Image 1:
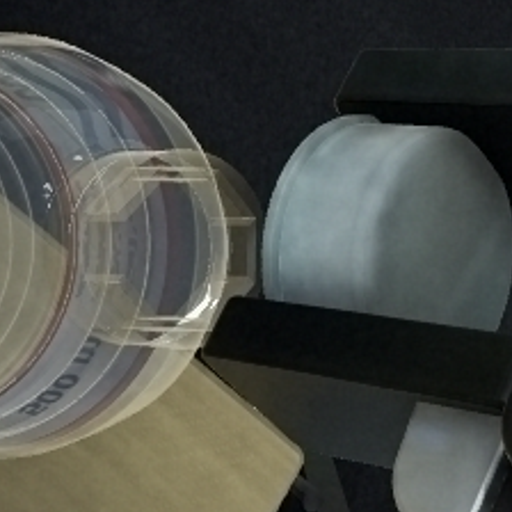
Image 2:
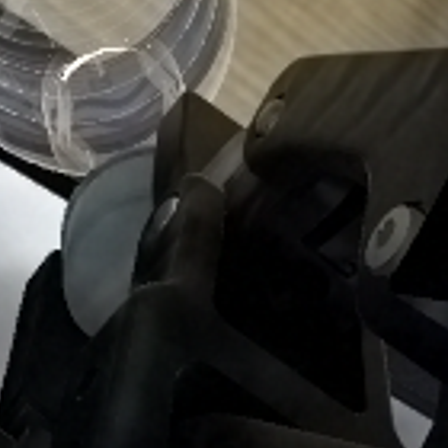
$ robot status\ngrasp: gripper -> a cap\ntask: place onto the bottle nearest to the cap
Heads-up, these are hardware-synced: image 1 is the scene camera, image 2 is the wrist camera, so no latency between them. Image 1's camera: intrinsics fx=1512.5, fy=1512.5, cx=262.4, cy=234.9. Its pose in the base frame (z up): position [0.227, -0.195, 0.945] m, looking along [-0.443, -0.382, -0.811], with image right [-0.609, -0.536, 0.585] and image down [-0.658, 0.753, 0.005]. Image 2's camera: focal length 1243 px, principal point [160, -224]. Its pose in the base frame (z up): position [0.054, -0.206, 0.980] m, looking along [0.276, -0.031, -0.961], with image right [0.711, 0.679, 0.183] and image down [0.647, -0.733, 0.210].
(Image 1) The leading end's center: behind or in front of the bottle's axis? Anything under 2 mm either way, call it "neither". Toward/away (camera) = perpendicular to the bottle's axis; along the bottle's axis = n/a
neither
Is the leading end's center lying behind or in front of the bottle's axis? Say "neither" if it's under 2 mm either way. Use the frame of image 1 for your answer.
neither
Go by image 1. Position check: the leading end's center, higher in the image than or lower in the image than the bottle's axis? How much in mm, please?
higher, 0.3 mm
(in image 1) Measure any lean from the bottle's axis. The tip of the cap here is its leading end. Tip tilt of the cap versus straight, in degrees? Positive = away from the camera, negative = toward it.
-11°
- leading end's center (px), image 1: [352, 250]
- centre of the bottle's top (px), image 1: [188, 249]
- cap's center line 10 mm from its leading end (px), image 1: [427, 257]
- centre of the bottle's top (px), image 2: [122, 126]
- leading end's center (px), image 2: [160, 236]
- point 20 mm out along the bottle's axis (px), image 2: [141, 187]
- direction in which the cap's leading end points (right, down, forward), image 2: [0.01, -0.15, 0.99]
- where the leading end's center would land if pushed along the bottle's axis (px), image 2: [125, 127]
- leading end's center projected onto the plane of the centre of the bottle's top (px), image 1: [185, 247]
